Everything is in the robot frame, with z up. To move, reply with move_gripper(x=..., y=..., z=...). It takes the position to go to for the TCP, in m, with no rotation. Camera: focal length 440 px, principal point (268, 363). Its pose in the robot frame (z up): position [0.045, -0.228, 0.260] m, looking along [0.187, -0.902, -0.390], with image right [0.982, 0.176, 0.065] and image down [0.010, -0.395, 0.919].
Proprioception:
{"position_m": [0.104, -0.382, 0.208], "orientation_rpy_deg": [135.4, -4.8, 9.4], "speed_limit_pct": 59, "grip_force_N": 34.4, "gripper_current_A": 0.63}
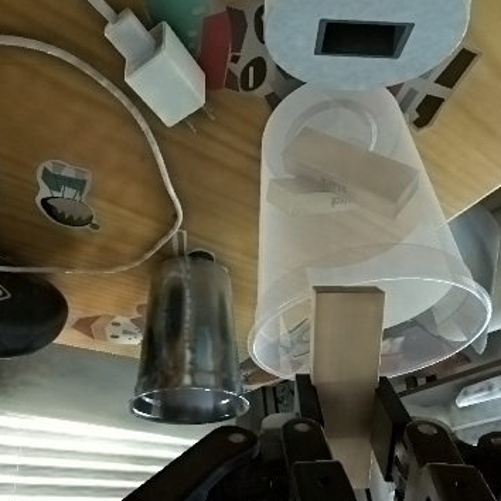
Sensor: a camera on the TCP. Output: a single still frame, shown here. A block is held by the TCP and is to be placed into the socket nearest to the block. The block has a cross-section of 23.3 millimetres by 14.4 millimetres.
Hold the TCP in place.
move_gripper(x=0.104, y=-0.382, z=0.208)
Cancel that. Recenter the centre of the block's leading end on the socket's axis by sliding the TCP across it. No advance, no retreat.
move_gripper(x=0.102, y=-0.379, z=0.210)
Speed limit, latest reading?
59%
